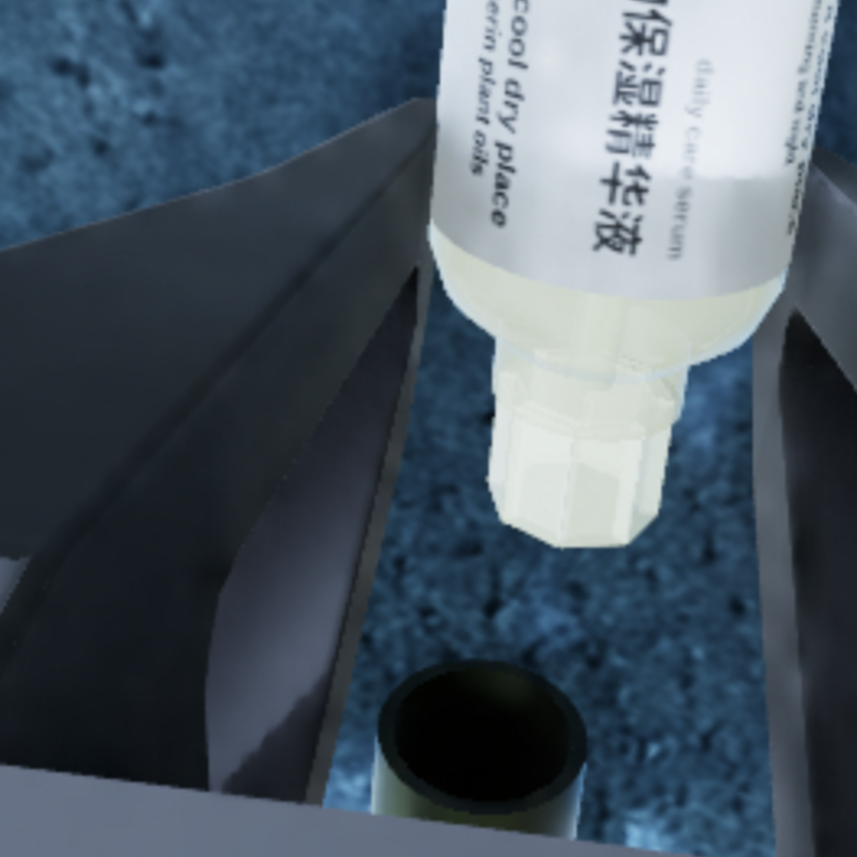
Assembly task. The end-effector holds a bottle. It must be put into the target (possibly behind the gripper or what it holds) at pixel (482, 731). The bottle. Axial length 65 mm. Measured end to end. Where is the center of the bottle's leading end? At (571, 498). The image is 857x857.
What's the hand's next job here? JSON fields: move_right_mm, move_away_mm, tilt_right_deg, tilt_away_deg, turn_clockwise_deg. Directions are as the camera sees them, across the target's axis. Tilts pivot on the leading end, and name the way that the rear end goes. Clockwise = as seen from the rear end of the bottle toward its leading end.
{"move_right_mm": -5.1, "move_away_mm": -1.7, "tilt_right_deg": 0, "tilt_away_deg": 0, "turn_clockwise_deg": 0}
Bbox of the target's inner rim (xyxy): [392, 668, 572, 801]
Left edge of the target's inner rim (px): (393, 718)
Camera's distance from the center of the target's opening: 12.4 cm
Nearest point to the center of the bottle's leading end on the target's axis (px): (508, 501)
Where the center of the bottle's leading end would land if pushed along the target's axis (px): (543, 725)
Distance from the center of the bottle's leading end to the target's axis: 5.4 mm
